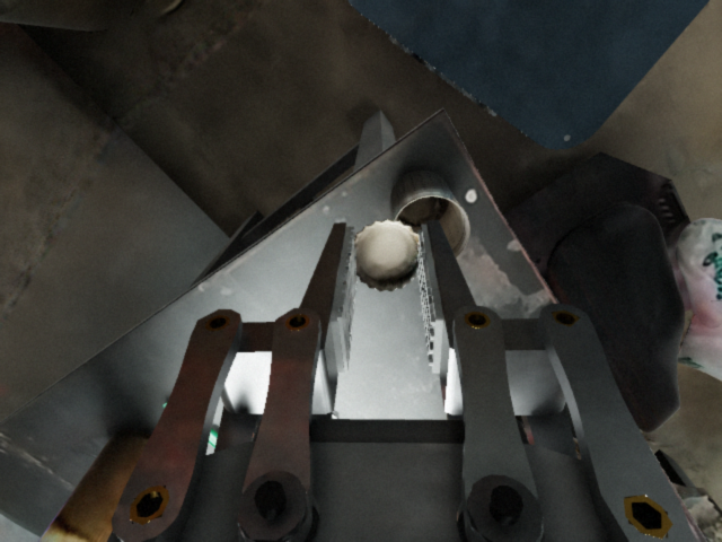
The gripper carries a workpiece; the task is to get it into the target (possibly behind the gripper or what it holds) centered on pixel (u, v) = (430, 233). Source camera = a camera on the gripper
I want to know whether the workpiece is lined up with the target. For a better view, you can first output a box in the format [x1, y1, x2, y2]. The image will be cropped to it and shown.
[270, 60, 540, 330]
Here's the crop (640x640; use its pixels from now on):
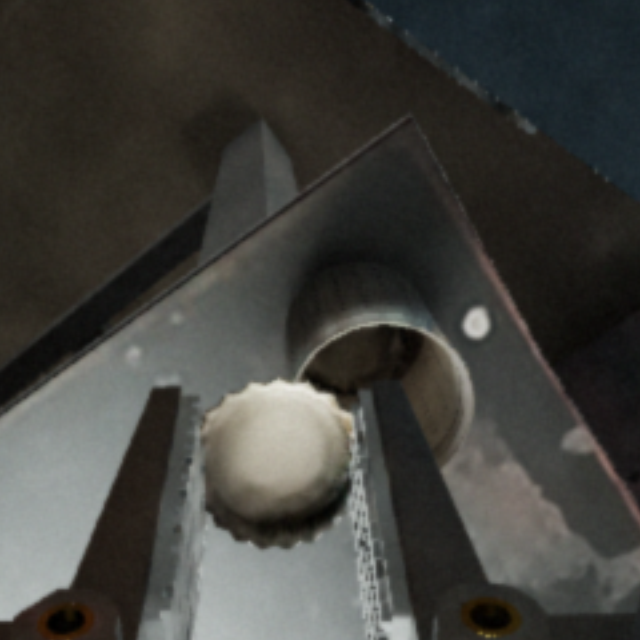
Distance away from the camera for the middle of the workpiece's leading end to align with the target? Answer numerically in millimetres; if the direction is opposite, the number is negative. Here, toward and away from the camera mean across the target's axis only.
11.1
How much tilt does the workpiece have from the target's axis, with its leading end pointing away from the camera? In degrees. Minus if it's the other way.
4
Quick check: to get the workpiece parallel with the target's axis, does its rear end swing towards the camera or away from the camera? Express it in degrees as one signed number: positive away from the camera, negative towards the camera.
4
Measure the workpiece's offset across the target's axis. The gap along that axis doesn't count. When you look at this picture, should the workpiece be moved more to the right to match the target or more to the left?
right
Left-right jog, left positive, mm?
-19.5 mm
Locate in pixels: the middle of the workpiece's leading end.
(277, 454)
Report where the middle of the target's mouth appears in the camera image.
(379, 411)
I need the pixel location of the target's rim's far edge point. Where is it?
(392, 491)
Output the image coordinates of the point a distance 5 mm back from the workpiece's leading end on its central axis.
(277, 465)
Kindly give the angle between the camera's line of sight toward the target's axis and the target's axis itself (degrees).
23°
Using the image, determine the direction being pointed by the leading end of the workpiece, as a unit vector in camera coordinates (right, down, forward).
[0.06, -0.40, 0.92]
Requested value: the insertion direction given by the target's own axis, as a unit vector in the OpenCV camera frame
[0.04, -0.46, 0.89]
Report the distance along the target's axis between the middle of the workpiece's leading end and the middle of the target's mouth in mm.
35.9 mm
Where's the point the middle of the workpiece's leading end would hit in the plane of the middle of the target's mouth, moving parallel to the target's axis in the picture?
(273, 379)
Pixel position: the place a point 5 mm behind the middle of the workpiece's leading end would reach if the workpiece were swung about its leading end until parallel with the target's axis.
(278, 467)
